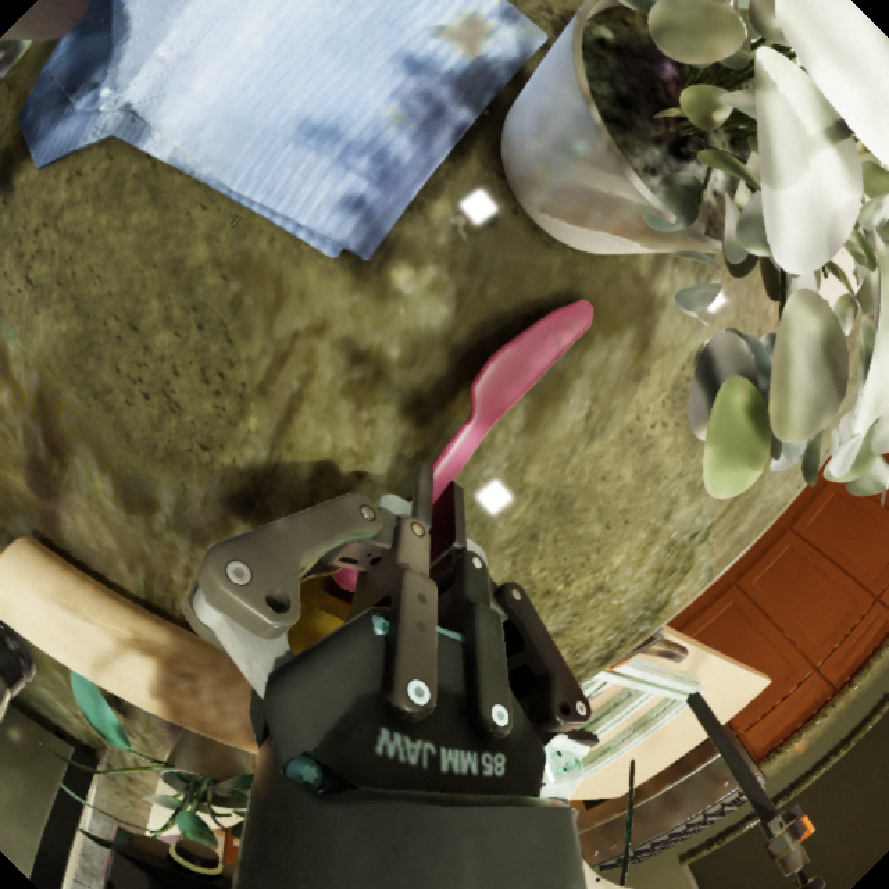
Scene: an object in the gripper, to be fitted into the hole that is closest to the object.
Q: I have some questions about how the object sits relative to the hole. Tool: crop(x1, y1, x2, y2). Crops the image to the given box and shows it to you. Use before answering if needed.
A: crop(270, 520, 410, 660)
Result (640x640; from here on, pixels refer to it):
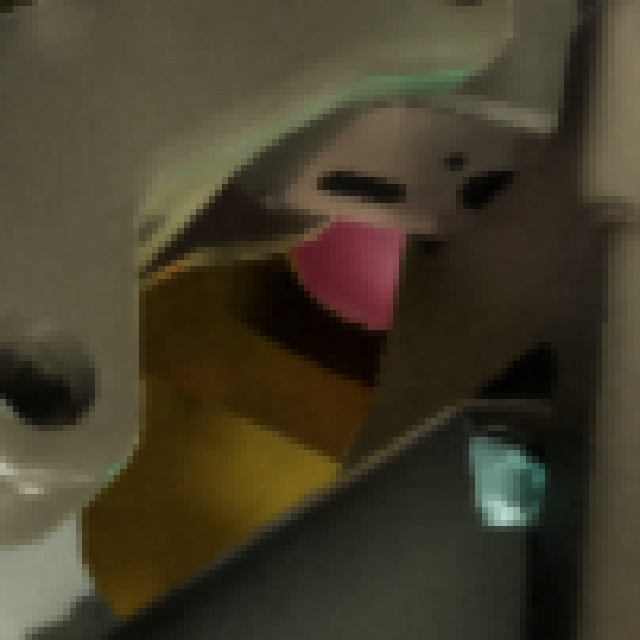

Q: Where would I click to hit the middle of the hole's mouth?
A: (318, 326)

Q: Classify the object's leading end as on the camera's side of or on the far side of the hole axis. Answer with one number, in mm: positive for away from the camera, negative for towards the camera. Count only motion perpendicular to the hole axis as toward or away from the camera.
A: 0.4

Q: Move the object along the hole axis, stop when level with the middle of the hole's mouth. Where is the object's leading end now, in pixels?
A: (321, 326)

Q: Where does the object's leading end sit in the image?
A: (333, 312)

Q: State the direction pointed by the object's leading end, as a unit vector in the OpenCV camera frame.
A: [-0.63, 0.77, -0.02]

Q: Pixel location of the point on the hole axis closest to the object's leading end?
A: (330, 312)

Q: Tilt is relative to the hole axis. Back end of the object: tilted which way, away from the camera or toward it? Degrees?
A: Away from the camera, 13°

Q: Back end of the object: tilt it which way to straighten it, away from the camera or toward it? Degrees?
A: Toward the camera, 13°

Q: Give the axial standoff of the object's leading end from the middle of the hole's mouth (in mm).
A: 2.3
